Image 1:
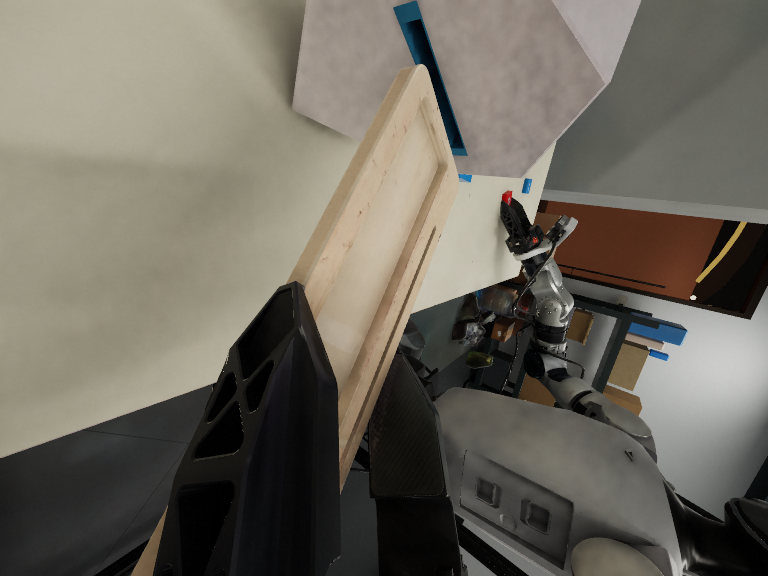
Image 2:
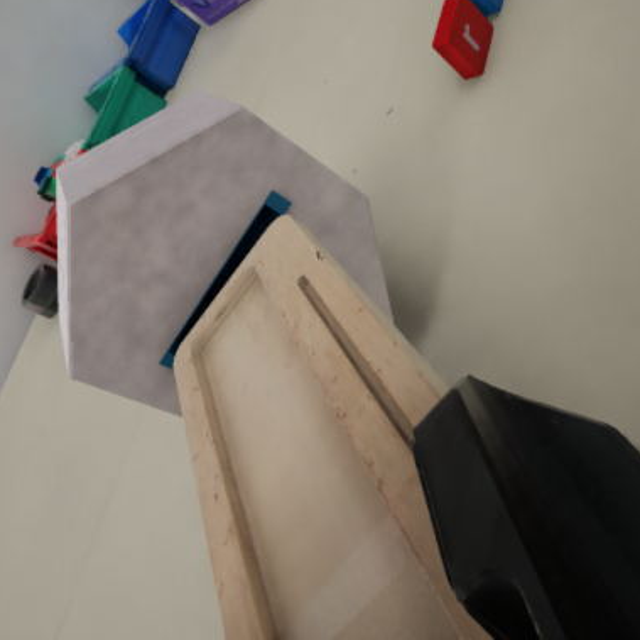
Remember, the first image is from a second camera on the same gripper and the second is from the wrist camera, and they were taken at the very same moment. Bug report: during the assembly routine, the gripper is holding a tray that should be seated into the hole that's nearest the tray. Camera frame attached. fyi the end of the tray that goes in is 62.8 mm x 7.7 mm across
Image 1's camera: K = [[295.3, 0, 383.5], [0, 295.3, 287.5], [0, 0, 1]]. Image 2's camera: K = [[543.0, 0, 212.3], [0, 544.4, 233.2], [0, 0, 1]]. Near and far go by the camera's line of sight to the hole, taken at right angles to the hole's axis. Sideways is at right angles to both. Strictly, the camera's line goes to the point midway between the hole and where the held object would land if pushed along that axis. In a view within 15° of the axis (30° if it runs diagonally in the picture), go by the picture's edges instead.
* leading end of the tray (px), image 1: [438, 132]
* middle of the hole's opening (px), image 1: [438, 97]
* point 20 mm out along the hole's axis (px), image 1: [420, 135]
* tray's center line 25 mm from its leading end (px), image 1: [418, 177]
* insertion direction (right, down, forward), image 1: [0.40, -0.91, 0.12]
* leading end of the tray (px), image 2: [233, 290]
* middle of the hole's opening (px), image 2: [224, 284]
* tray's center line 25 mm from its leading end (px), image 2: [252, 333]
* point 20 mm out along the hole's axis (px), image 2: [245, 310]
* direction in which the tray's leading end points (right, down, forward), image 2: [-0.18, -0.40, 0.90]
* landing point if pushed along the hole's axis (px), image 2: [217, 270]
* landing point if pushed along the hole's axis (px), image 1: [451, 102]
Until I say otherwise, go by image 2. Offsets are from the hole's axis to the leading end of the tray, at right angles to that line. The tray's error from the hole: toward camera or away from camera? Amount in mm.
Toward camera, 6.2 mm.
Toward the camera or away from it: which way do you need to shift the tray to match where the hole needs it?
Away
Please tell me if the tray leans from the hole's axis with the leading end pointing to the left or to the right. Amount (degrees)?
8° right
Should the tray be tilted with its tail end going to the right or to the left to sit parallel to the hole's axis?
right
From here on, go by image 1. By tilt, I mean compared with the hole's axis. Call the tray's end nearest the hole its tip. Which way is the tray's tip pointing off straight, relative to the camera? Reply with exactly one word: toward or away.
away
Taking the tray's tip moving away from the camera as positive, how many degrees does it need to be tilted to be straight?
-9°
